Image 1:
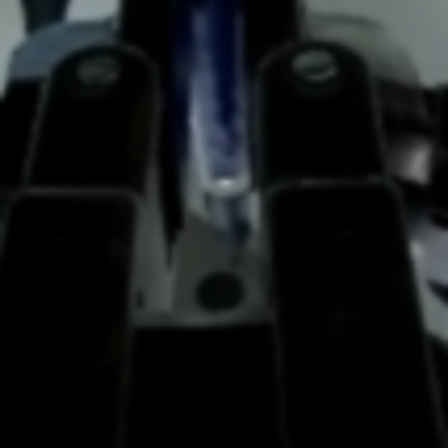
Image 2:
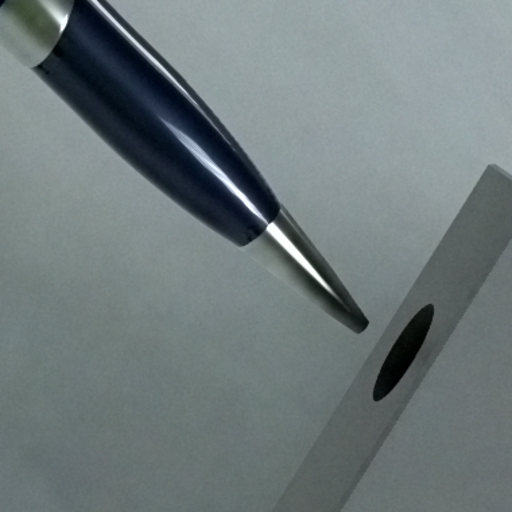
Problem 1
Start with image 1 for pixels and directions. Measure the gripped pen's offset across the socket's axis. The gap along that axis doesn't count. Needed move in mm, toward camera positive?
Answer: 4.3 mm
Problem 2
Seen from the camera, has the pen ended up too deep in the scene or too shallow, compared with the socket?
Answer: Too deep
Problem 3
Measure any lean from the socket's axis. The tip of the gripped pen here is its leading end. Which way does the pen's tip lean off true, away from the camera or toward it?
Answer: Away
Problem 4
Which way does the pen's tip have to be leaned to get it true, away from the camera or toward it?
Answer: Toward
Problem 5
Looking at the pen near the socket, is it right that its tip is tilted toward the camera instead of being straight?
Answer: No
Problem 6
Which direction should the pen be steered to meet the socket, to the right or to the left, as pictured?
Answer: It should be steered to the left.
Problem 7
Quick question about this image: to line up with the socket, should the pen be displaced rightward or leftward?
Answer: It should be displaced leftward.
